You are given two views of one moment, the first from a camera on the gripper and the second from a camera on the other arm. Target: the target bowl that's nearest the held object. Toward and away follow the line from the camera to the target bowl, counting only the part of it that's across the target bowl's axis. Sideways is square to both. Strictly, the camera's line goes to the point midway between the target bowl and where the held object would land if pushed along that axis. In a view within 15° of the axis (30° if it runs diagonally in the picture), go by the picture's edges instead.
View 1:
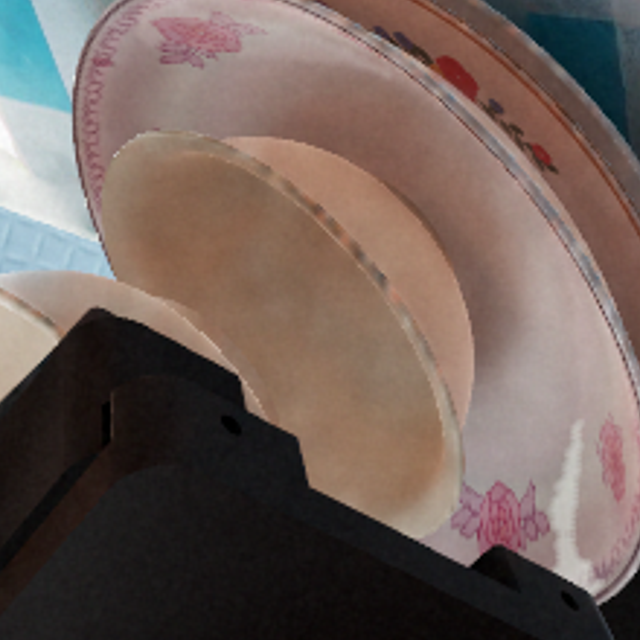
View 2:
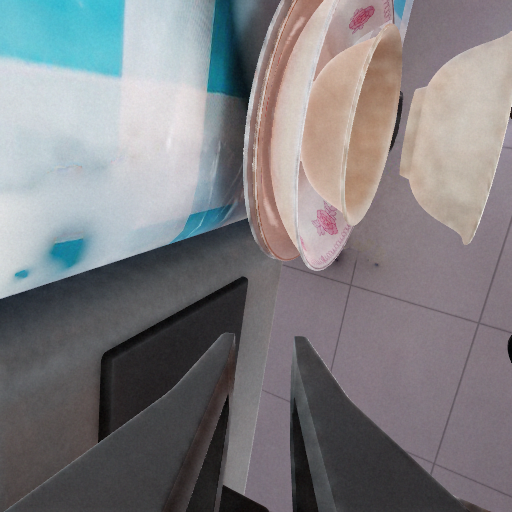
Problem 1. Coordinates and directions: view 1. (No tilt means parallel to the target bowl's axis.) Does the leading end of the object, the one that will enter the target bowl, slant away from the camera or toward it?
away
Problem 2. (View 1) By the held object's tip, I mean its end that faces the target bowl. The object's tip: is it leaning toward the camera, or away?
away
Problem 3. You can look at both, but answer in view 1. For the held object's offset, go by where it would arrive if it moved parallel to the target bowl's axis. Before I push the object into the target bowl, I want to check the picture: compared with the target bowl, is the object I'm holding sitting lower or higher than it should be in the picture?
higher
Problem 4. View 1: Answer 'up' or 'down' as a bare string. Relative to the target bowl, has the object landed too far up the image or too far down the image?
up
